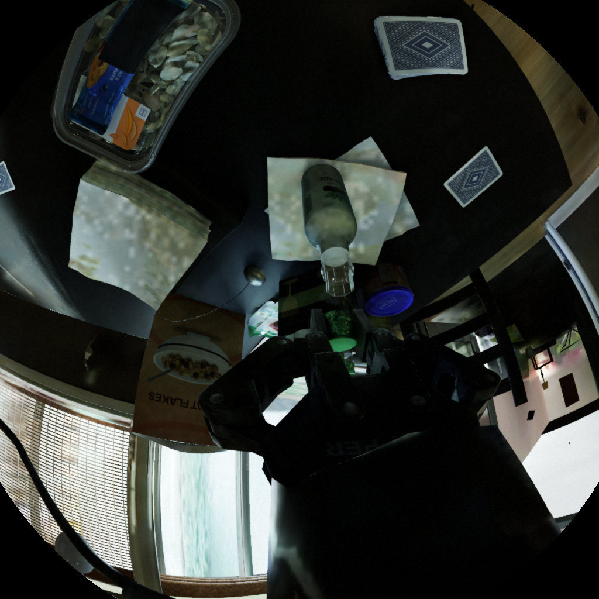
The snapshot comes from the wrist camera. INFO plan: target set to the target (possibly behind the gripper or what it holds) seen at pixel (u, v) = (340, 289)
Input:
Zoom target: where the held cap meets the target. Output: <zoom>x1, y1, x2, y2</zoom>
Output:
<zoom>280, 260, 400, 380</zoom>
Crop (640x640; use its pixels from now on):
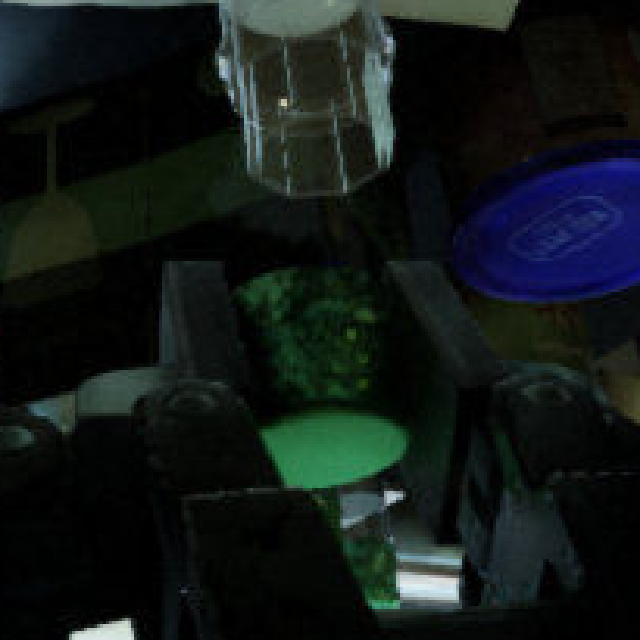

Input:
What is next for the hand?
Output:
Move the held cap 5.5 mm to the right and 6.2 mm nearer to the camera. Then guide it straight on.

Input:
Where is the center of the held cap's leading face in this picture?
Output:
[301, 317]

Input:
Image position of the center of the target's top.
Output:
[322, 155]

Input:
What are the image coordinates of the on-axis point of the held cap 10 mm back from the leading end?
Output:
[311, 384]

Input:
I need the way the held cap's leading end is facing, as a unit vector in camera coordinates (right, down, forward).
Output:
[-0.04, -0.81, 0.58]

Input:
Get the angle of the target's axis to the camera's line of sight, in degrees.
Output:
54.9

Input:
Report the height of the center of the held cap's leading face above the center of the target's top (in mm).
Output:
20.8

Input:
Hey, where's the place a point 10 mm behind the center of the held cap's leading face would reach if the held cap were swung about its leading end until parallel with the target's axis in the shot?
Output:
[308, 385]

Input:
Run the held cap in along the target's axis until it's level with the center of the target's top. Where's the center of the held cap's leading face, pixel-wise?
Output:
[286, 186]
